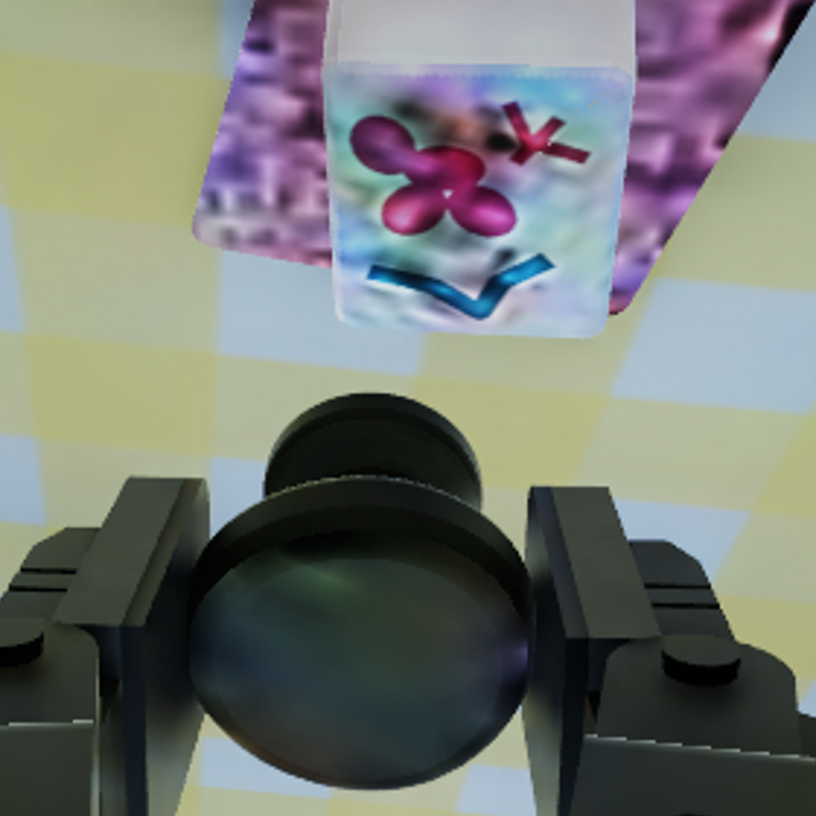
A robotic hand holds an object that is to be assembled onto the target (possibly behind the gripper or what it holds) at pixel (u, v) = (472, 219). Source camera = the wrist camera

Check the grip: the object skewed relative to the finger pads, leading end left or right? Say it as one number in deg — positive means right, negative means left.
0
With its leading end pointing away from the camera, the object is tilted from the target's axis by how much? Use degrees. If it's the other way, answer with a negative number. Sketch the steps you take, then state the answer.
If it were straight, the object would be seen about 58° from end-on
It's seen about 35° from end-on
Its back end leans 58 - 35 = 23° toward the camera, so its leading end points away from the camera
Final answer: 23
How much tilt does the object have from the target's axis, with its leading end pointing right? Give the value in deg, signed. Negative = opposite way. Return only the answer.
-1
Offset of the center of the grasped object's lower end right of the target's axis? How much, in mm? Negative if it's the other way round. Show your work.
Leading end at (374, 480), target at (472, 219)
Gap along the axis ≈ 31.2 mm
Pushed straight on, it lands at (393, 230)
Its miss has a component of 78.6 px left
Scale that way ≈ 9.57 px/mm
Offset = 78.6 / 9.57 = 8.2 mm
Final answer: -8.2
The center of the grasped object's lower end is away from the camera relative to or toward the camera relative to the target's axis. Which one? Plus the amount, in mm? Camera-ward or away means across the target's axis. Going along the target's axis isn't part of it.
Away, 2.4 mm
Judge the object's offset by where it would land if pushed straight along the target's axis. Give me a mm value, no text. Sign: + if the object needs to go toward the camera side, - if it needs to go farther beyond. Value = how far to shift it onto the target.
2.4
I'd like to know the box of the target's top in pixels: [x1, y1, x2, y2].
[316, 69, 639, 345]
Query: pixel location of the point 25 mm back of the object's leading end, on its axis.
(365, 648)
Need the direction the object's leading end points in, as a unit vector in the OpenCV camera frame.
[0.05, -0.57, 0.82]
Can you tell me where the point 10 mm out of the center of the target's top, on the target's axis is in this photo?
(469, 295)
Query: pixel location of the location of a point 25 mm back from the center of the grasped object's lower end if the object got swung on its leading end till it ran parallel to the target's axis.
(356, 719)
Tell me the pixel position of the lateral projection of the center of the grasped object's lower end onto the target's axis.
(460, 473)
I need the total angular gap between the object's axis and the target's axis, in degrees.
23 degrees
